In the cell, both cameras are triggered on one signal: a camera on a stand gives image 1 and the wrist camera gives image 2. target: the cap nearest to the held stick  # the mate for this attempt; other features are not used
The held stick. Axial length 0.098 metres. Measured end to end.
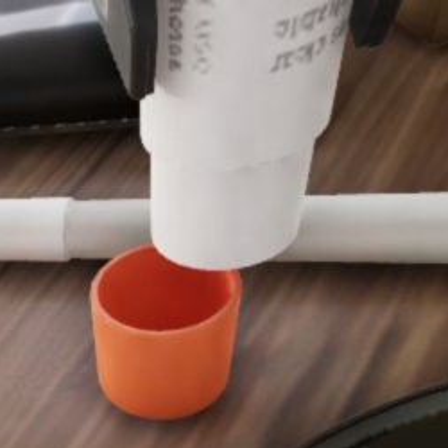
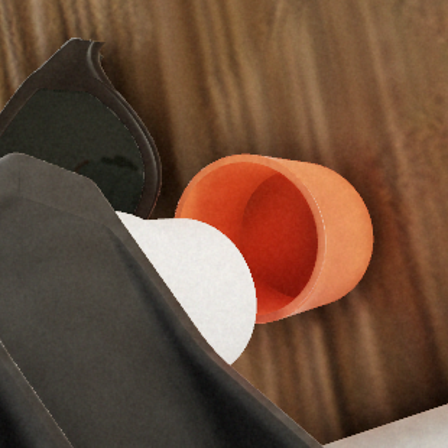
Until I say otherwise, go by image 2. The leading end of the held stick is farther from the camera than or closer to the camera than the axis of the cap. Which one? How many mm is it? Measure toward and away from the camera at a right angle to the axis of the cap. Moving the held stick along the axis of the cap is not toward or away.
7.1 mm farther
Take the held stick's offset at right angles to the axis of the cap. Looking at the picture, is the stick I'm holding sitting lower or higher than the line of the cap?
lower
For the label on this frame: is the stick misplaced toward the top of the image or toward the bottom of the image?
Bottom
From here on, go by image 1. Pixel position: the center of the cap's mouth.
(163,285)
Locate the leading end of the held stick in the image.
(222,227)
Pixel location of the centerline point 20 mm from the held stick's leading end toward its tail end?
(231,117)
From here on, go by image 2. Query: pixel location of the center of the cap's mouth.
(243,237)
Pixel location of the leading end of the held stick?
(184,296)
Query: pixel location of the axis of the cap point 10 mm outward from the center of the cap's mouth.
(213,239)
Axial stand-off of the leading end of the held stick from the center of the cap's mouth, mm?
9.2 mm
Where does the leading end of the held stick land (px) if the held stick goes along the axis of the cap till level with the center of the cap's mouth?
(212,290)
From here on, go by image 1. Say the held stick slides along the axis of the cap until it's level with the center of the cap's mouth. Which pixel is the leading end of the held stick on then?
(218,268)
